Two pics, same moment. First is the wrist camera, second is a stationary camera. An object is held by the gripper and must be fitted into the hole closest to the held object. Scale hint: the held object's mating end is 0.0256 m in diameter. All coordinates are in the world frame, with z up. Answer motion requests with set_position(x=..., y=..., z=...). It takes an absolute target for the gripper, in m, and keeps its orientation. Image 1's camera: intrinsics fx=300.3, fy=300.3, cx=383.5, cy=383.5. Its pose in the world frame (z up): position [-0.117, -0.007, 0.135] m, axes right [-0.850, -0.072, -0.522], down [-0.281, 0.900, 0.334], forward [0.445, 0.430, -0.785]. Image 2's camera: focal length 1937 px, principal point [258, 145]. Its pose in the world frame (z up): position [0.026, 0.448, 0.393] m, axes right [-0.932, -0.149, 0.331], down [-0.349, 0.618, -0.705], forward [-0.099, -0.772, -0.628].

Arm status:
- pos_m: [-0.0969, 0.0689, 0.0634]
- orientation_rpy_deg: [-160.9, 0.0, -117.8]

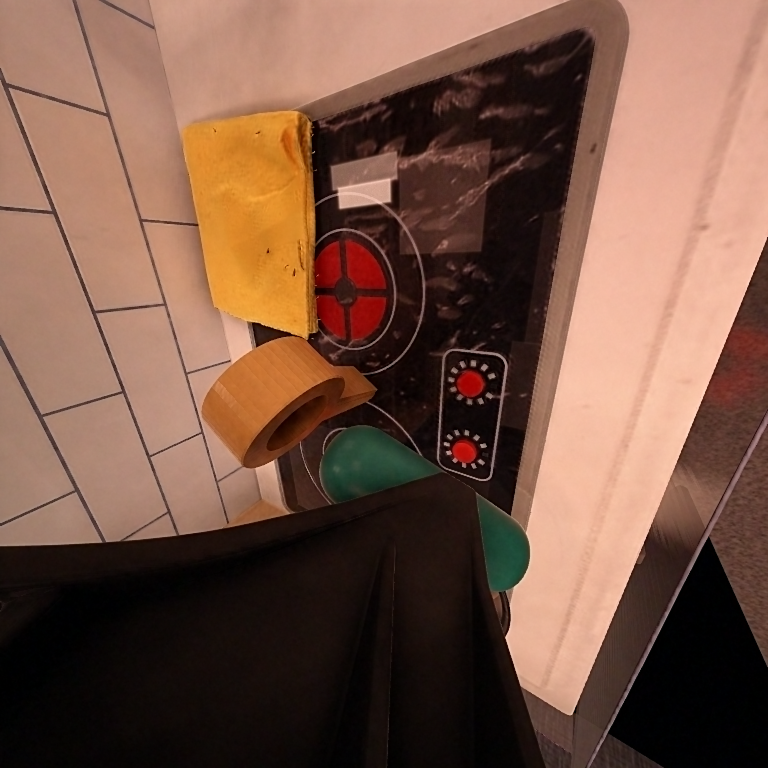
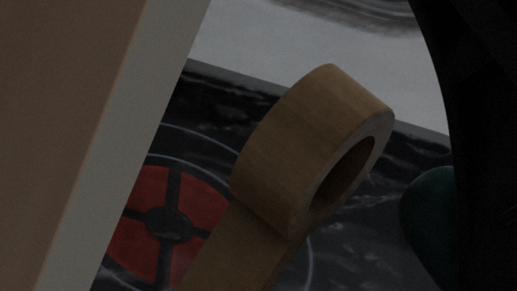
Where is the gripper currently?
[-0.0969, 0.0689, 0.0634]
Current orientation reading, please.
[-160.9, 0.0, -117.8]
